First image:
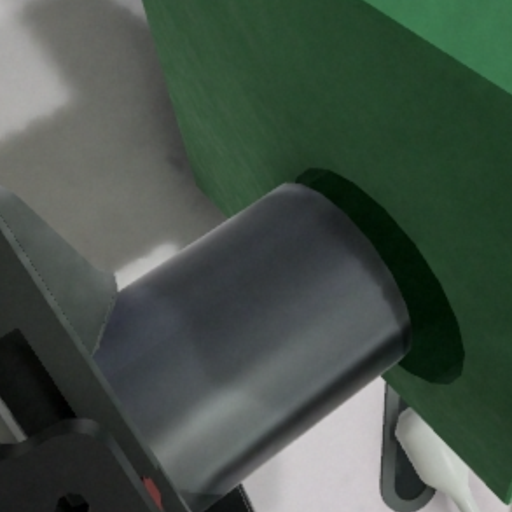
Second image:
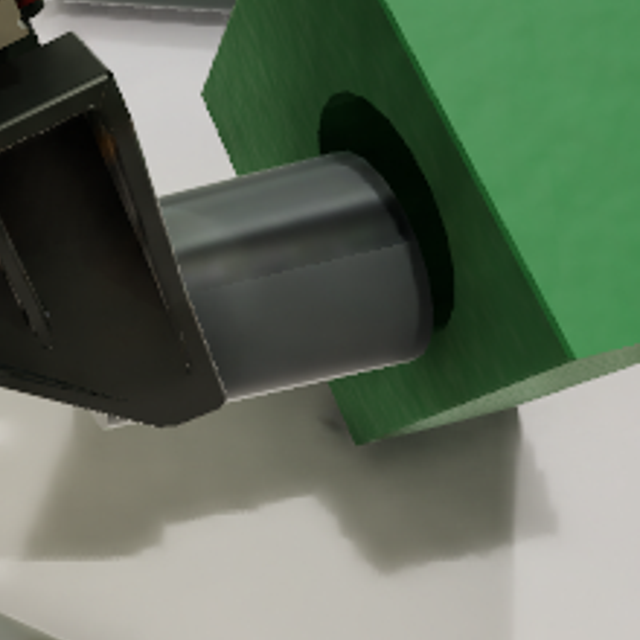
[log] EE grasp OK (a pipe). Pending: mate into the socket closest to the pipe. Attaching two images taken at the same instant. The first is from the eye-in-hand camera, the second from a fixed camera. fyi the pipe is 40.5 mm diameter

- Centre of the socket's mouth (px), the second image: [380, 212]
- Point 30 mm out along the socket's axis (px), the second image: [215, 258]

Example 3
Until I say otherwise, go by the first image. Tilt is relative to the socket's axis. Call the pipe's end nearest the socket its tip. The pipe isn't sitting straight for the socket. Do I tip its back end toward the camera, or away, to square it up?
Away
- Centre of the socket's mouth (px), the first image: [371, 278]

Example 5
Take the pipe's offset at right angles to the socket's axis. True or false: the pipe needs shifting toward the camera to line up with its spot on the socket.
True

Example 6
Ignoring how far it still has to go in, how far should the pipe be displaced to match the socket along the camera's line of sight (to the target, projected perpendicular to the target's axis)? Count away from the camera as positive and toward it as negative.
-9 mm
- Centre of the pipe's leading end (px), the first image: [337, 273]
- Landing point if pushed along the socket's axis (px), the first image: [343, 268]
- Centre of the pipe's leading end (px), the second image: [371, 254]
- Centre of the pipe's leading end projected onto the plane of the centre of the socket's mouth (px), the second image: [380, 252]
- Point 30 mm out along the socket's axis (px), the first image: [238, 370]
